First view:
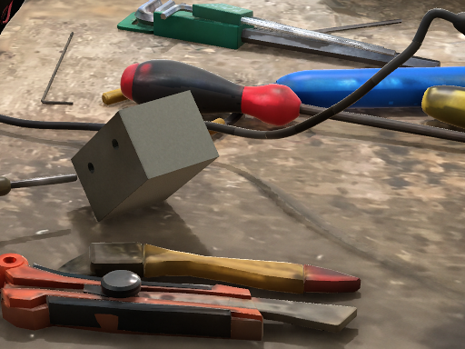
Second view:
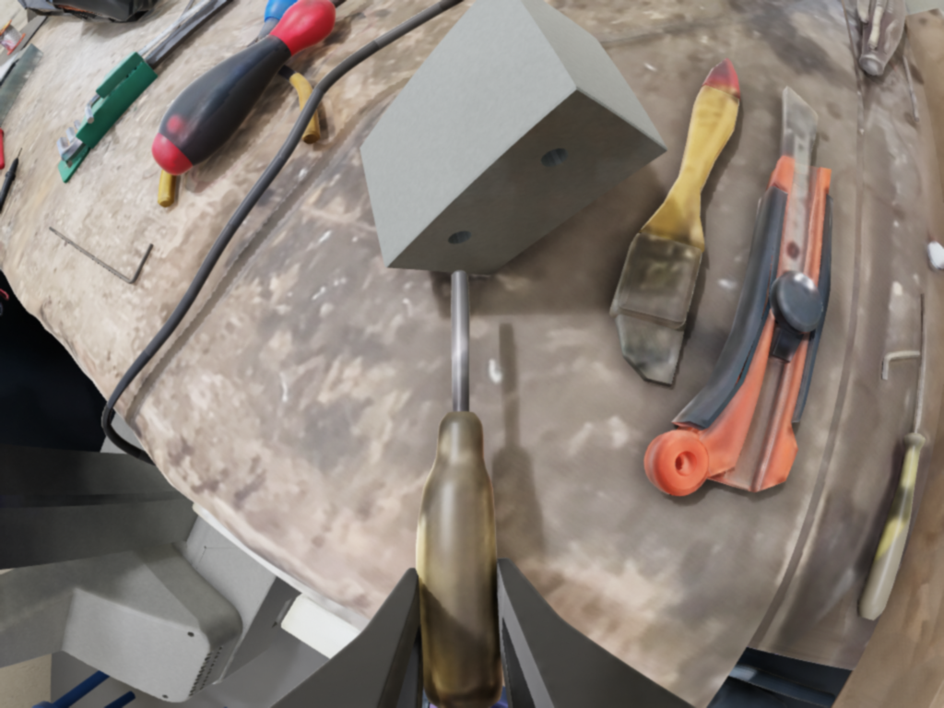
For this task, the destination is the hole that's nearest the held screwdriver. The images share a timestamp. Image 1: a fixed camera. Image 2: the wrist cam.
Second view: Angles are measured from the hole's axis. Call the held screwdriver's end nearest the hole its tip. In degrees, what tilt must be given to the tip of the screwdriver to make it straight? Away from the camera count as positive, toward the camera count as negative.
-2.9°
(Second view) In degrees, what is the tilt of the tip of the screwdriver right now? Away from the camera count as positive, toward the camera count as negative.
+2.9°
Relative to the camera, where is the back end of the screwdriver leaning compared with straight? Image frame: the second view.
Toward the camera
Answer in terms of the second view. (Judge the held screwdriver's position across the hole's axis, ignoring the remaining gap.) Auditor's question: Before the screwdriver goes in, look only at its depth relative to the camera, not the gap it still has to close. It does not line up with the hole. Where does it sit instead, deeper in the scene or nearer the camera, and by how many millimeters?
Deeper in the scene, 4.7 mm
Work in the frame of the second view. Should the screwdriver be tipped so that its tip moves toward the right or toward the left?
Its tip should move toward the left.
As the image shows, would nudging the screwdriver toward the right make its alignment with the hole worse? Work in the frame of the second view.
No
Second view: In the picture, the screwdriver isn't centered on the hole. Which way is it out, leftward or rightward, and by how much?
Leftward, 2.6 mm
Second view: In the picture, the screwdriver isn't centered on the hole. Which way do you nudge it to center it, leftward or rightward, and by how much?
Rightward, 2.6 mm
